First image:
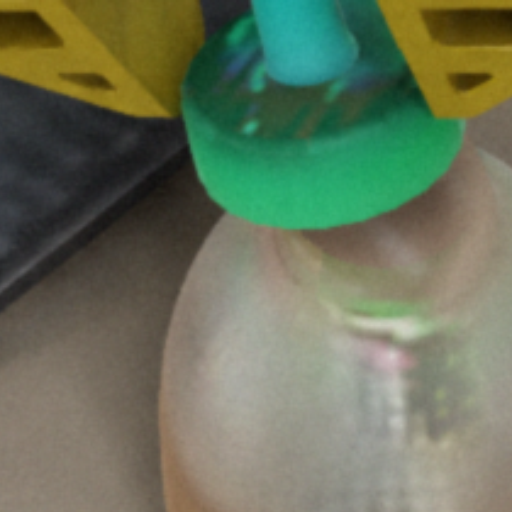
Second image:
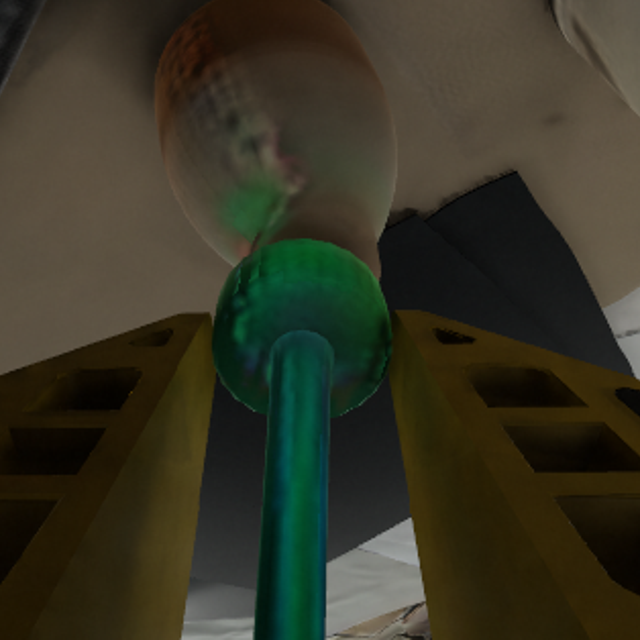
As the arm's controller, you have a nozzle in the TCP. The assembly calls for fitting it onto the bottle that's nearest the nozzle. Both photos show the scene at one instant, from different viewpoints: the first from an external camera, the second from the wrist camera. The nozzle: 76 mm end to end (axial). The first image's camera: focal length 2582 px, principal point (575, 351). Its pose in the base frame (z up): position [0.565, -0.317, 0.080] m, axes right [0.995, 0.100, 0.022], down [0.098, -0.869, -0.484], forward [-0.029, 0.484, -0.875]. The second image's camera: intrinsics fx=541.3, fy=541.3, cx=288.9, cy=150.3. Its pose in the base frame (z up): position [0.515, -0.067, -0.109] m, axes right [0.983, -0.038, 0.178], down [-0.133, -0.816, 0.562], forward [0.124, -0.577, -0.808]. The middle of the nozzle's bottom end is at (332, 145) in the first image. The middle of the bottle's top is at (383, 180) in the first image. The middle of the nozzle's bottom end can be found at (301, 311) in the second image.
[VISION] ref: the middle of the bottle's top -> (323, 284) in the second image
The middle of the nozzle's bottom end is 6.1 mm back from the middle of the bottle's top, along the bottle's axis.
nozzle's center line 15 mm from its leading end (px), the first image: (307, 42)
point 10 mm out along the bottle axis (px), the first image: (379, 134)
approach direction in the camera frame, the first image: [-0.02, 0.48, 0.87]
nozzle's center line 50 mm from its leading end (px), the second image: (303, 600)
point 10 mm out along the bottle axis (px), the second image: (336, 324)
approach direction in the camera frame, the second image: [-0.18, -0.56, 0.81]
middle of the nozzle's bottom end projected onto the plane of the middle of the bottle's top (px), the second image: (295, 287)
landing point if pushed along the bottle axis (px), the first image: (335, 173)

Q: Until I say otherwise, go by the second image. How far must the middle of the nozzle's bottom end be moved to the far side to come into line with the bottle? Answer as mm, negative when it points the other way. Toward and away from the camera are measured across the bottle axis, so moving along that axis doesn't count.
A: 1.3

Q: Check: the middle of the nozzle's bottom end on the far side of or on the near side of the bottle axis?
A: near side

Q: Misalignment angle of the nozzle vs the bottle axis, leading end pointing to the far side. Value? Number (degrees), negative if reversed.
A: 19

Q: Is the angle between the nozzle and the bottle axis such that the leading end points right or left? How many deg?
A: right, 7°

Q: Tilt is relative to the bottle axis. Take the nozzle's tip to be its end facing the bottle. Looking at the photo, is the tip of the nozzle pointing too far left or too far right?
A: It's pointing too far right.
